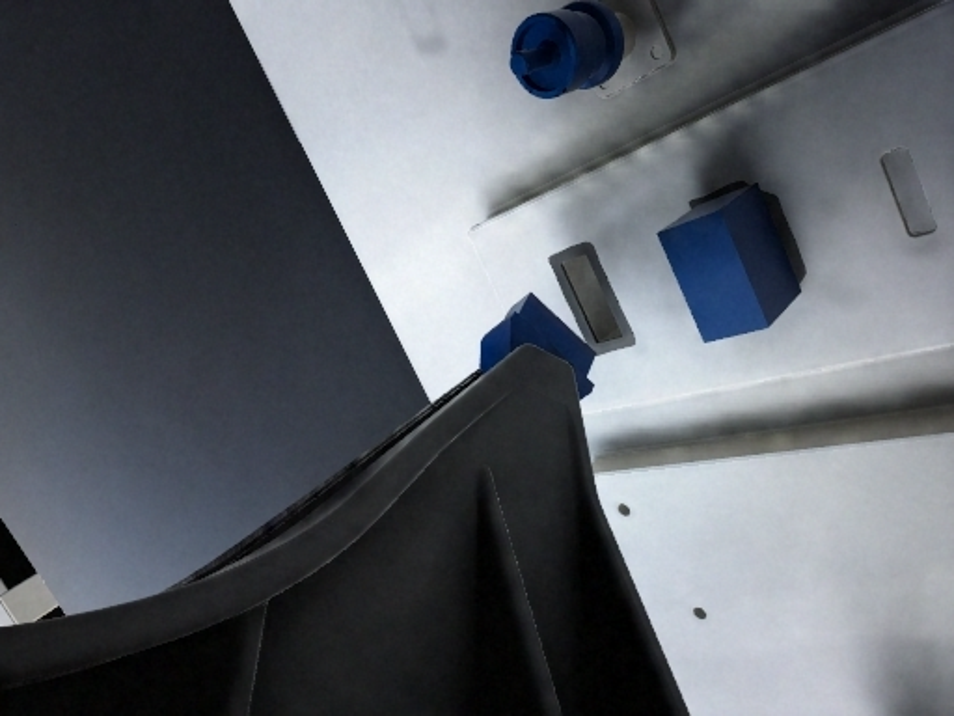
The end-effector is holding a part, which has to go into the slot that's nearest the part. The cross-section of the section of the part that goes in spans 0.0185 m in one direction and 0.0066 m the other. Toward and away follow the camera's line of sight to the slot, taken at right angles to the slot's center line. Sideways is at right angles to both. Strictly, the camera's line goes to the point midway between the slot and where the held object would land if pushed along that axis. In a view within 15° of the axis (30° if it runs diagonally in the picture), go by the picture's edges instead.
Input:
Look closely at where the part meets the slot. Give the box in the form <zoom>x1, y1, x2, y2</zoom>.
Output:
<zoom>470, 220, 660, 410</zoom>
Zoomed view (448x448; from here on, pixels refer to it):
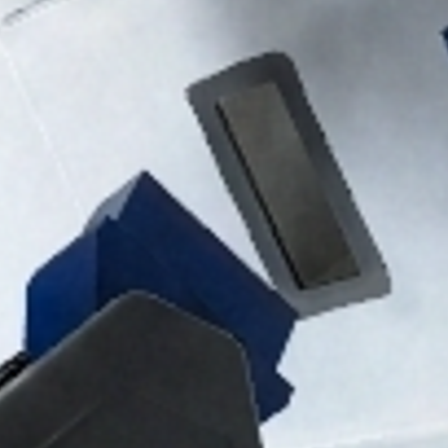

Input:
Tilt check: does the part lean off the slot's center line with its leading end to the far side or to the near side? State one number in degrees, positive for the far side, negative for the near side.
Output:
5

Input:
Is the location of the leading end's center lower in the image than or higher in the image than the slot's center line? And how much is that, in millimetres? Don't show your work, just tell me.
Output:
Lower, 0.5 mm

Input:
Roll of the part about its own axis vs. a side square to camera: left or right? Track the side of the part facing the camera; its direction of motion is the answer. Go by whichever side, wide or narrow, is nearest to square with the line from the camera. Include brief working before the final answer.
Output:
Across its leading end, its midline runs from (119, 187) to (273, 331)
Square to the camera, that would run from (99, 213) to (296, 307)
So it's rolled about 22° right
Answer: Right

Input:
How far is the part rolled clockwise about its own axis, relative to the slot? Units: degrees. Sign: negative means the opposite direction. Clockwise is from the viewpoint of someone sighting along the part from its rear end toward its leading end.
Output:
-14

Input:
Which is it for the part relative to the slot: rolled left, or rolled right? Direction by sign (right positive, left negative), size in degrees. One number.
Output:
-14

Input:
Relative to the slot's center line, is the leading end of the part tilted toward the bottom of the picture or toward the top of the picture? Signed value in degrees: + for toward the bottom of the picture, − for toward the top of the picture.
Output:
-18

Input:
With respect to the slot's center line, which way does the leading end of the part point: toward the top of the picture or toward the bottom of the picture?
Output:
Up

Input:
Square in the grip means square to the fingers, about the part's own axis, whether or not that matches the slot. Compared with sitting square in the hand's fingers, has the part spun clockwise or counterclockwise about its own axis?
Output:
Counterclockwise

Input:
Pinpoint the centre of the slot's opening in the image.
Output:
(286, 188)

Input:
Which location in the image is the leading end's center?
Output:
(197, 260)

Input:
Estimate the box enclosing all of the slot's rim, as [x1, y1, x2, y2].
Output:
[211, 78, 363, 292]

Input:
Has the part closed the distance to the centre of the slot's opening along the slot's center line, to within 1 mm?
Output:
No

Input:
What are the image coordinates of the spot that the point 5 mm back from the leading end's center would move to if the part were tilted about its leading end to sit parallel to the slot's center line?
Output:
(165, 283)

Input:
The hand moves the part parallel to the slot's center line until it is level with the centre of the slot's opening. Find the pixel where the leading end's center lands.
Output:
(286, 196)

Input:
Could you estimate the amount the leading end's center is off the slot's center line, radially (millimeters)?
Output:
0.8 mm
